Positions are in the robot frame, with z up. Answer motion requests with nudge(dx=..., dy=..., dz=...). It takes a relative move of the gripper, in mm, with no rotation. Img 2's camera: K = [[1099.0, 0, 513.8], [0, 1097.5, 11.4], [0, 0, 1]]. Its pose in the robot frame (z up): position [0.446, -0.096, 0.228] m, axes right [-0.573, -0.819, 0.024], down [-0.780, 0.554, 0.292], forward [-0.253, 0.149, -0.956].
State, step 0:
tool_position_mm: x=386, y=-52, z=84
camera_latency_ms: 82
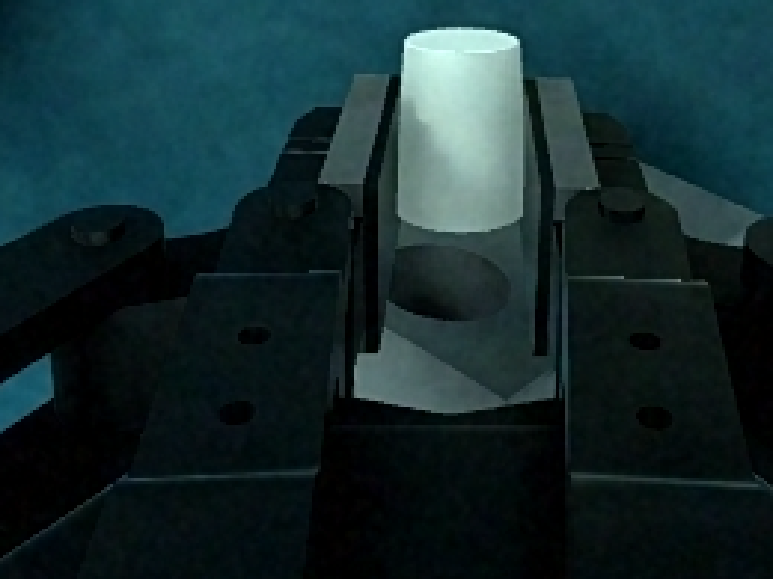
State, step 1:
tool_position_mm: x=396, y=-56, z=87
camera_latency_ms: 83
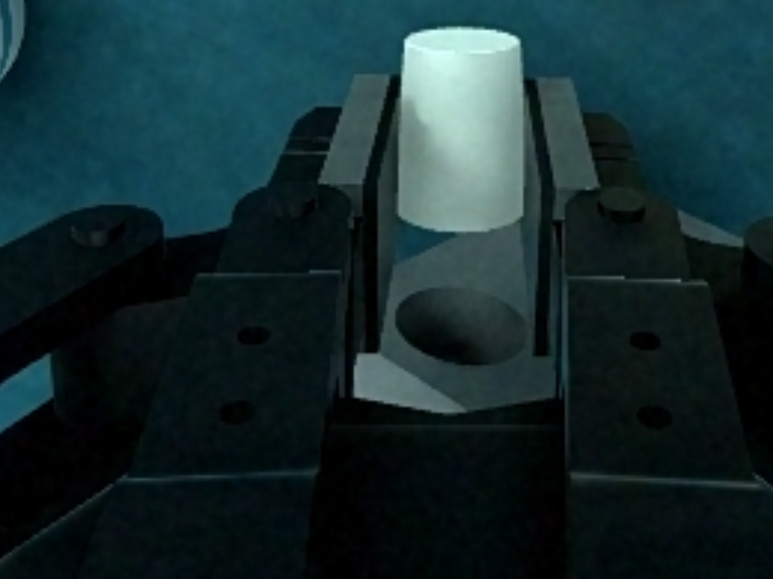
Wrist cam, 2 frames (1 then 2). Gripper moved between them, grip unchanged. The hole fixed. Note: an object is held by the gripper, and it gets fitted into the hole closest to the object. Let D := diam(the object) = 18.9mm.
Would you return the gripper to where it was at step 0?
nudge(dx=-10, dy=4, dz=-3)
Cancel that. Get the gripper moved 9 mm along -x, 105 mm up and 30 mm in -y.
nudge(dx=-9, dy=-30, dz=105)
